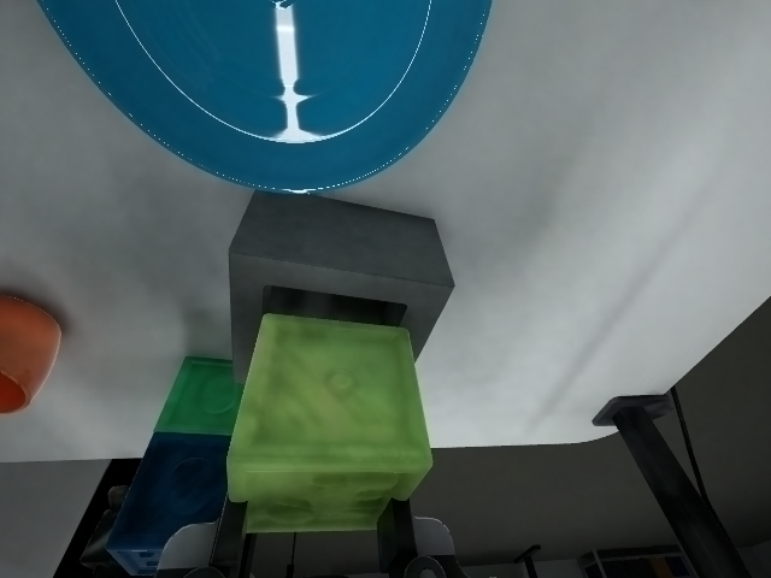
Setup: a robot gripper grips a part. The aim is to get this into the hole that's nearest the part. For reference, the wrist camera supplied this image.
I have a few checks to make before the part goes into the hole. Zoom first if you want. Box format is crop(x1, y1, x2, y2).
crop(190, 208, 560, 578)
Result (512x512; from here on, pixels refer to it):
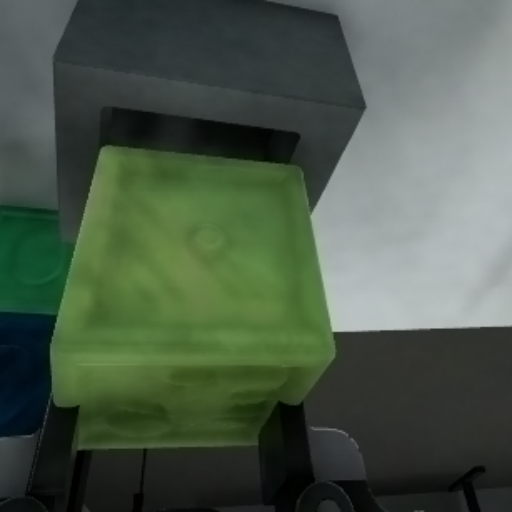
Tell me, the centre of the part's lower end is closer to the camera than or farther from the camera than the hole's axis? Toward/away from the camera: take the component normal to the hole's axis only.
farther
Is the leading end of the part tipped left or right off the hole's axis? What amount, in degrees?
left, 1°
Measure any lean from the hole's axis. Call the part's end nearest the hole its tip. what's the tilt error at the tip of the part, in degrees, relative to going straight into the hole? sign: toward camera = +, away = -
-2°
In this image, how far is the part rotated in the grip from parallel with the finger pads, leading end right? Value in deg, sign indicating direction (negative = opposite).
0
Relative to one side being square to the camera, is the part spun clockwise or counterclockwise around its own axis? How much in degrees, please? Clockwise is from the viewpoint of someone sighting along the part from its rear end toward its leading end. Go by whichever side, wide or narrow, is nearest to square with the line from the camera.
clockwise, 7°
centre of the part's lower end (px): (191, 214)
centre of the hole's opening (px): (190, 183)
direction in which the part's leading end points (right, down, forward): [-0.09, -0.65, 0.76]
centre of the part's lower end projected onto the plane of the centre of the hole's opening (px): (193, 189)
